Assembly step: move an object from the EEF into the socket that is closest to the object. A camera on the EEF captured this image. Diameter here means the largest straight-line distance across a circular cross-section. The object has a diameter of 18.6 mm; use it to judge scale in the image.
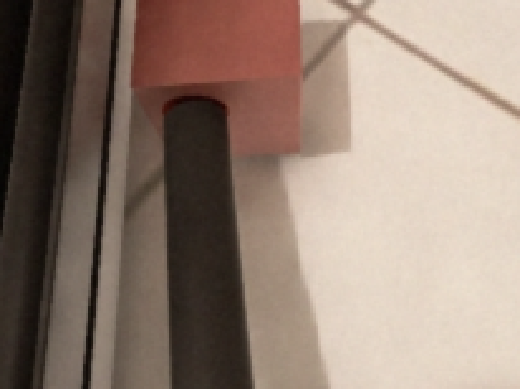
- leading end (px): (195, 121)
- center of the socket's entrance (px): (195, 111)
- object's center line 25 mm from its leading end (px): (200, 196)
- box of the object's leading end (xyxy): [162, 100, 227, 140]
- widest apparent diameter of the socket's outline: 68 px
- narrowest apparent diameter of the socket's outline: 31 px
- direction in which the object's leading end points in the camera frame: [-0.03, -0.87, 0.49]
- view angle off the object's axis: 52 degrees
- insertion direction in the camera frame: [0.04, -0.95, 0.30]
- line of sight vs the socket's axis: 63 degrees
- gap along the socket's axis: 5.3 mm
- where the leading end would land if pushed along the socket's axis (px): (195, 104)
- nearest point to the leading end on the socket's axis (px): (194, 128)
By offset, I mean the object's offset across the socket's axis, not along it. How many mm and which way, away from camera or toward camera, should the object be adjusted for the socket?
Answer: 4.5 mm away from the camera.
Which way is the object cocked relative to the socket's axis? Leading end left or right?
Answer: left
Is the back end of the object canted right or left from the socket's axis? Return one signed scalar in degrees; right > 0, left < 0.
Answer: 5
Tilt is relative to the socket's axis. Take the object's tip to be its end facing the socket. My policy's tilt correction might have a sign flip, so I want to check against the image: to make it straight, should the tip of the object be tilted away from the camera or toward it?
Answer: The tip should be tilted toward the camera.
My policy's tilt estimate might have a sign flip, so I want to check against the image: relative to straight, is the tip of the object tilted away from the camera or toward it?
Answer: The tip is tilted away from the camera.
